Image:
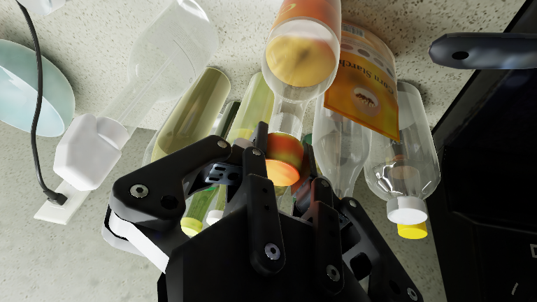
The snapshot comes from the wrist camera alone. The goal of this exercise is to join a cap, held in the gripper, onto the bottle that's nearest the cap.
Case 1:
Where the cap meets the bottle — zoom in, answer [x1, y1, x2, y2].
[240, 110, 340, 210]
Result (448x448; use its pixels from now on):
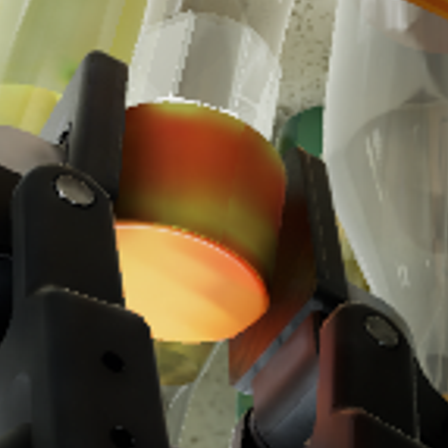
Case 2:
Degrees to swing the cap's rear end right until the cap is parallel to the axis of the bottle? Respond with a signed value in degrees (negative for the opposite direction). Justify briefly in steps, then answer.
Leading end at [188, 164]
20 mm back along its center line: [162, 272]
If it were straight, that would be at [164, 270]
The difference has a component of 2.0 px left
At about 6.99 px/mm, that's 2.0 / 6.99 = 0.3 mm
Its rear end leans asin(0.3 / 20) = 1° that way, so its leading end points right
Final answer: 1
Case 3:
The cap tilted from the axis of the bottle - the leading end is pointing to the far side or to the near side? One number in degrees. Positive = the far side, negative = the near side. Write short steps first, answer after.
If it were straight, the cap would be seen about 51° from end-on
It's seen about 53° from end-on
Its rear end leans 53 - 51 = 2° to the far side, so its leading end points to the near side
Final answer: -2
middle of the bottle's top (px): [185, 153]
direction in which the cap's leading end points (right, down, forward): [0.22, -0.78, 0.58]
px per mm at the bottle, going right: 6.4
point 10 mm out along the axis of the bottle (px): [174, 203]
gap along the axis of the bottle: 2.6 mm
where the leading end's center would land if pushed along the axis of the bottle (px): [190, 152]
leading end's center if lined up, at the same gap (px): [182, 165]
